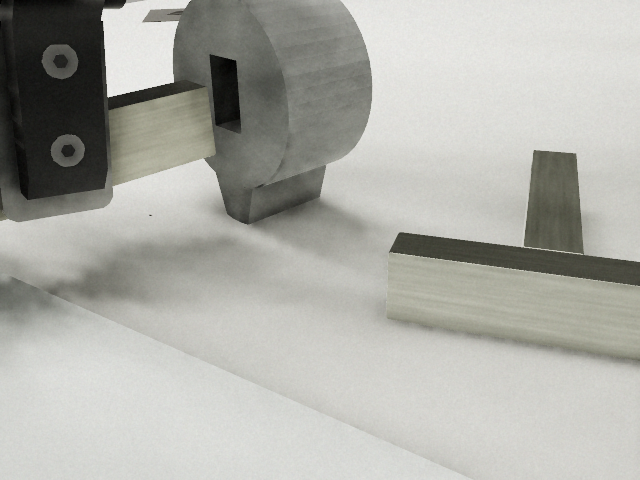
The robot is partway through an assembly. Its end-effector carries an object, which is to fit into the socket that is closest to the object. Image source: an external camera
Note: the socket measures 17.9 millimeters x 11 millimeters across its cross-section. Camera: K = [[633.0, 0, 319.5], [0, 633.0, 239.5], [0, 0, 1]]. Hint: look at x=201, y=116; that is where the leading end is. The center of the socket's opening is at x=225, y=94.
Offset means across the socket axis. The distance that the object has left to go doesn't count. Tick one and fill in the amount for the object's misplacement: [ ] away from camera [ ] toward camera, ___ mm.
Away from camera, 1.3 mm

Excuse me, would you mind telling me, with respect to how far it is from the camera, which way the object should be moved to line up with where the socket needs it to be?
Nearer the camera

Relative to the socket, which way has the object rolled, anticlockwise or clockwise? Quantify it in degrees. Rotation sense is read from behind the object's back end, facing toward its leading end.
anticlockwise, 0.2°

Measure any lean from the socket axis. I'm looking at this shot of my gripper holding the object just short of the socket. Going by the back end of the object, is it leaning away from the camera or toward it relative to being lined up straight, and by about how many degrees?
Away from the camera, 4.2°

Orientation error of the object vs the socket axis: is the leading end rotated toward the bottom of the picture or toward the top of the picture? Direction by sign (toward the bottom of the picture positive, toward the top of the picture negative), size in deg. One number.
-1.2

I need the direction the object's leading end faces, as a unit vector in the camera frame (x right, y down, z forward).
[0.77, -0.34, 0.54]

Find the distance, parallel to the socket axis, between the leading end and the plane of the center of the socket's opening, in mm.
7.3 mm

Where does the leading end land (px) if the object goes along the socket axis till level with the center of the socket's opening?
x=226, y=110

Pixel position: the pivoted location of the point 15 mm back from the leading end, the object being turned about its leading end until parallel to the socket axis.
x=146, y=130
